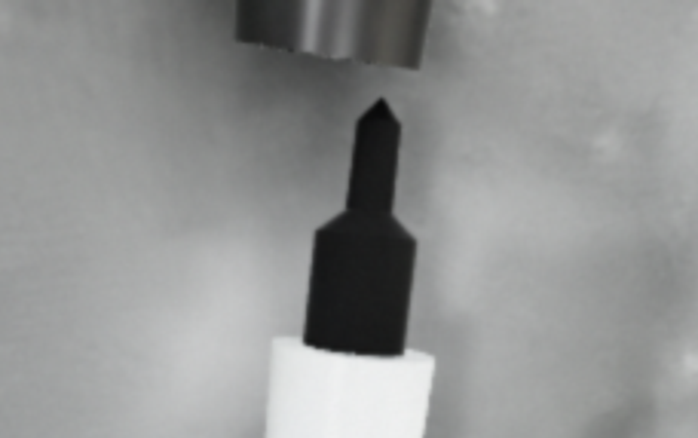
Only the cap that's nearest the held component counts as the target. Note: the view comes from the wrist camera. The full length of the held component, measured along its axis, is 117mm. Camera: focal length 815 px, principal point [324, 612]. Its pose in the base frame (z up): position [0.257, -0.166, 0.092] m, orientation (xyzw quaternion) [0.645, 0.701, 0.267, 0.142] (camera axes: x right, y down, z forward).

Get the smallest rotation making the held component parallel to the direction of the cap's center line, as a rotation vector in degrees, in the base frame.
[0, 10, 0]
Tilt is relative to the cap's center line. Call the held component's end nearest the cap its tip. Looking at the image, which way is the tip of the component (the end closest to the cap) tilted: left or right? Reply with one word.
left
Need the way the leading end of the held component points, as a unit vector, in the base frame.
[-0.99, 0.00, -0.16]
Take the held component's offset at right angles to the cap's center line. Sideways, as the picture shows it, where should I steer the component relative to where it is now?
Further left
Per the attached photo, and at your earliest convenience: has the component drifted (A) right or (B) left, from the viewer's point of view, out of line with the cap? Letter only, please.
A
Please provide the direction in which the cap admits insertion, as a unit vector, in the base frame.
[-1.00, 0.00, 0.01]
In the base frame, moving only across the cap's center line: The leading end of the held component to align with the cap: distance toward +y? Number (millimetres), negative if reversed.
-4.9
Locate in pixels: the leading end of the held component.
[382, 96]
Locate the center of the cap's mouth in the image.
[327, 56]
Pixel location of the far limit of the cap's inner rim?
[329, 57]
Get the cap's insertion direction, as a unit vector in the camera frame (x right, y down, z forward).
[0.13, -0.82, -0.55]
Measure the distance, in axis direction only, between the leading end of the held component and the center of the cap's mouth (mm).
2.2 mm
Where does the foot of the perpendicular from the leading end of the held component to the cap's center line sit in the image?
[324, 87]
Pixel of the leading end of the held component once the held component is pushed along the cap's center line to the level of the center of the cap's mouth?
[386, 65]
